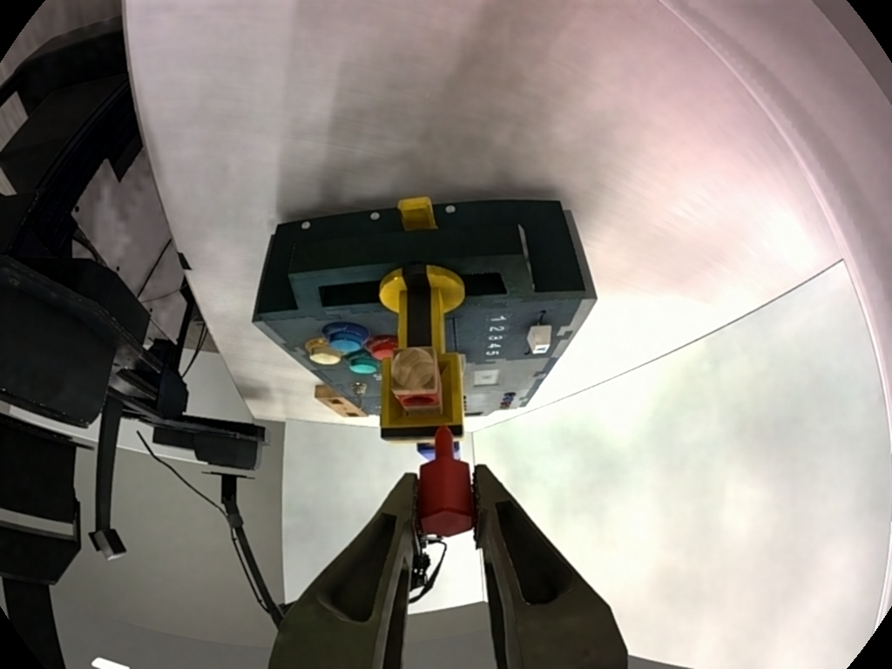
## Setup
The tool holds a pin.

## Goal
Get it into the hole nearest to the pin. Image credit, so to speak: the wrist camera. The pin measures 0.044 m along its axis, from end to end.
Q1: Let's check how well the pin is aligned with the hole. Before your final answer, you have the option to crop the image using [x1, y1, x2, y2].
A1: [370, 370, 480, 480]
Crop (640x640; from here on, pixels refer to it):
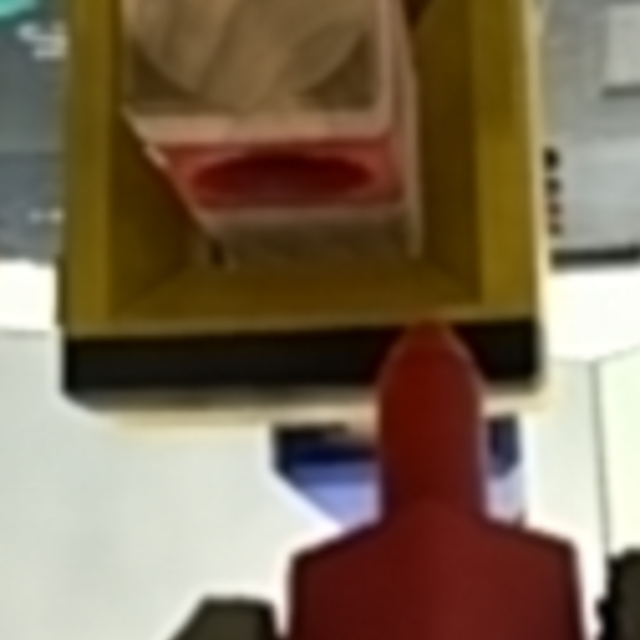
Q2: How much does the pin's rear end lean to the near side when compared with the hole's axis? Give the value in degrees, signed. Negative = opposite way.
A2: 36
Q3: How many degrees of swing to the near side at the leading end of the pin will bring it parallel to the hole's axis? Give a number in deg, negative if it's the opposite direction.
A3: 36
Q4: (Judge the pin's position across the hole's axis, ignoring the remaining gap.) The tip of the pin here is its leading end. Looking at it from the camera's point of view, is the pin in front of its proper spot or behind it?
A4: behind
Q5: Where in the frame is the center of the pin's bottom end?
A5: (428, 334)
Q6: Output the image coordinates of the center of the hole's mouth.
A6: (281, 176)
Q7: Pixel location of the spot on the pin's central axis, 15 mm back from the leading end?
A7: (433, 501)
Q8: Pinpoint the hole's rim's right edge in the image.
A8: (367, 174)
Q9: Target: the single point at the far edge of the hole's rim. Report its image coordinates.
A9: (284, 195)
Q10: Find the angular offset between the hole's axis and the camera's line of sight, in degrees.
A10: 76°
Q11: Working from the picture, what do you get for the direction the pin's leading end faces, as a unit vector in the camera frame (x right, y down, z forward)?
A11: [-0.03, -0.50, 0.87]
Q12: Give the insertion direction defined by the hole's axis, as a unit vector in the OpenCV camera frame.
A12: [-0.04, -0.91, 0.41]
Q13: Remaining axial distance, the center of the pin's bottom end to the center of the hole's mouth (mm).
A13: 10.7 mm
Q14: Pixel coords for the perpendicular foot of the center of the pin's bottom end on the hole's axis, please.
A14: (283, 332)
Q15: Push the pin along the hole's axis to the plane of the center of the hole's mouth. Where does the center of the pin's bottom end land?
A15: (422, 181)
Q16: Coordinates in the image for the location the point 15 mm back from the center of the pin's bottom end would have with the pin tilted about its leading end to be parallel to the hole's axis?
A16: (436, 555)
